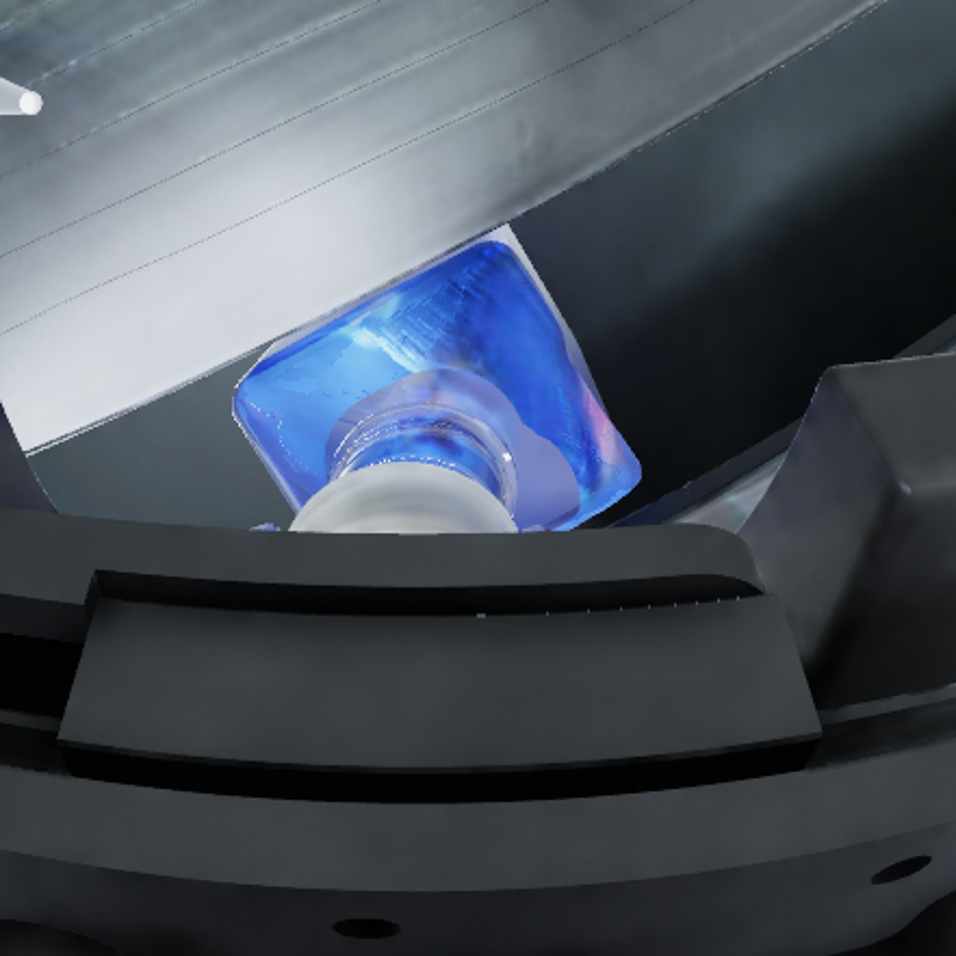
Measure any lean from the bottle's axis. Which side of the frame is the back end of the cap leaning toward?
Right
